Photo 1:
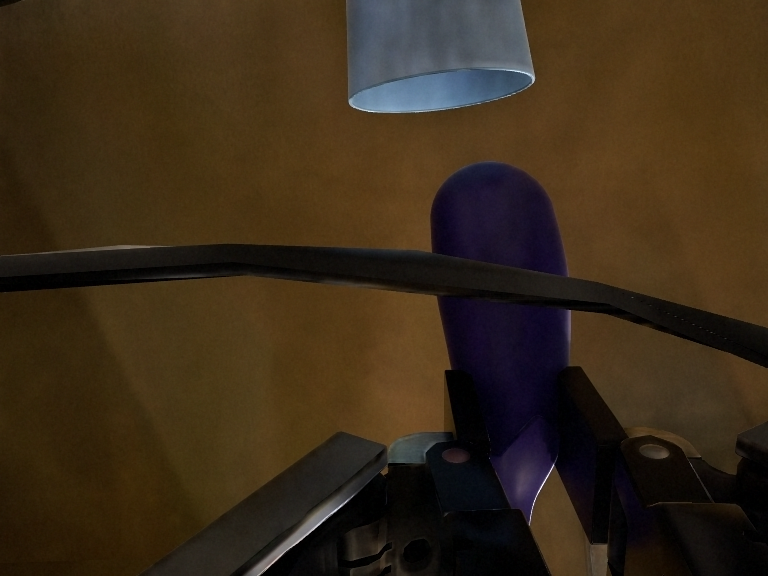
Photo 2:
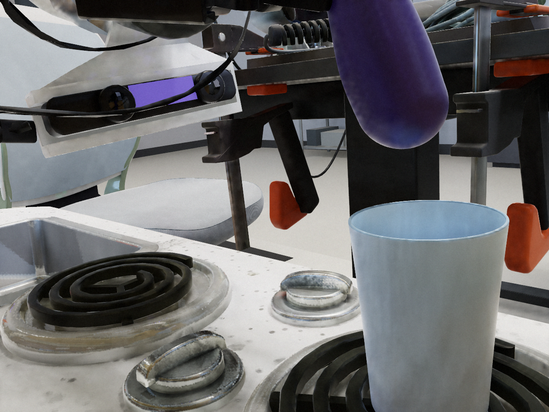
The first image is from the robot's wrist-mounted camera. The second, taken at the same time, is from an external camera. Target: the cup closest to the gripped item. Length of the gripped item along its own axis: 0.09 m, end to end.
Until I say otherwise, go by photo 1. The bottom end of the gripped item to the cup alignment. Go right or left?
left
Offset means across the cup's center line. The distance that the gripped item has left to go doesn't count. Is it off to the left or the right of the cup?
right
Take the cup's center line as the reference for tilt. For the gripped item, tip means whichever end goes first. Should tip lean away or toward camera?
toward
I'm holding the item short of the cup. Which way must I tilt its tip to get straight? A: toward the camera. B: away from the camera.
A
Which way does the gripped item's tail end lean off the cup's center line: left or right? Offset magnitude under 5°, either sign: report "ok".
ok
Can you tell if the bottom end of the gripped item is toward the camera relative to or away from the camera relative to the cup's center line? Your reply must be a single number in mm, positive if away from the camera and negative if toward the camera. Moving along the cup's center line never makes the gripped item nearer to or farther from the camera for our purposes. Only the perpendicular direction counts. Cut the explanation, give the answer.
-8.0
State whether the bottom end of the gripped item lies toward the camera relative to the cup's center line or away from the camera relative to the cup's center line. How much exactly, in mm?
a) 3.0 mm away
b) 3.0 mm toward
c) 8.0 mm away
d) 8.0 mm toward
d
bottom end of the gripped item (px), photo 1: (483, 167)
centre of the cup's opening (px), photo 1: (441, 93)
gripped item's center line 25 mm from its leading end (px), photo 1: (495, 260)
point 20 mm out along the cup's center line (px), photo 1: (448, 170)
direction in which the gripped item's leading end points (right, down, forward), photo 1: [-0.08, -0.95, 0.30]
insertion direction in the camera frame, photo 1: [-0.11, -0.99, -0.05]
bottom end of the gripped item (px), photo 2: (416, 146)
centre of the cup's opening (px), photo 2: (425, 217)
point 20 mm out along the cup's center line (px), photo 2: (424, 154)
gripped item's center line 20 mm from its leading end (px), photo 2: (397, 89)
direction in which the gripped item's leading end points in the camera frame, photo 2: [0.30, 0.95, -0.05]
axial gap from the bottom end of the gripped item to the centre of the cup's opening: 21.0 mm
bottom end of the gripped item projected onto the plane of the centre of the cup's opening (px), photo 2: (417, 208)
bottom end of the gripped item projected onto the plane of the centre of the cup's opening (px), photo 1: (475, 82)
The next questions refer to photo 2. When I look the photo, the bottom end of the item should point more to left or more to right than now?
left
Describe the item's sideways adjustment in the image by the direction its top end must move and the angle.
Right, 17°
